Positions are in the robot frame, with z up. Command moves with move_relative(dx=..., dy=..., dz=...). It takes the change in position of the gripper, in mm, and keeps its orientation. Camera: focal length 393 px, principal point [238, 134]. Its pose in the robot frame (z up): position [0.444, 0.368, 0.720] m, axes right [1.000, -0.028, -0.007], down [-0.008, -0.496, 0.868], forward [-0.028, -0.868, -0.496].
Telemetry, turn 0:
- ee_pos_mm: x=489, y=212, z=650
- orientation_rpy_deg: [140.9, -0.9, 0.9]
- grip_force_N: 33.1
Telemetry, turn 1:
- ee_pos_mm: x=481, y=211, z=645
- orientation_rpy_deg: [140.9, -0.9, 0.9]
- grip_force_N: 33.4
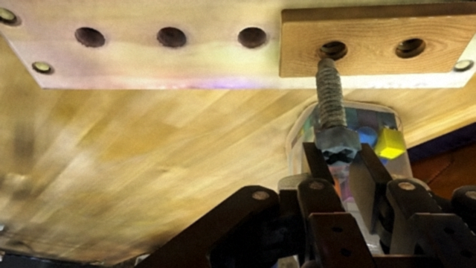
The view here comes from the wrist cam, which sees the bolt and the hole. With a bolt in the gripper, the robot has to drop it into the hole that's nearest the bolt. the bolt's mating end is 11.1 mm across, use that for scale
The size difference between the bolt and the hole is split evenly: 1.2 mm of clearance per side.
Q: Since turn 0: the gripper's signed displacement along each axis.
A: x=-8, y=-1, z=-5
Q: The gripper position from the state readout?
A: x=481, y=211, z=645
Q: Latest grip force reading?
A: 33.4 N
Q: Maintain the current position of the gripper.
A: move_relative(dx=0, dy=0, dz=0)
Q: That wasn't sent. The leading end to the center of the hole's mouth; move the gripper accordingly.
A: move_relative(dx=3, dy=3, dz=-4)
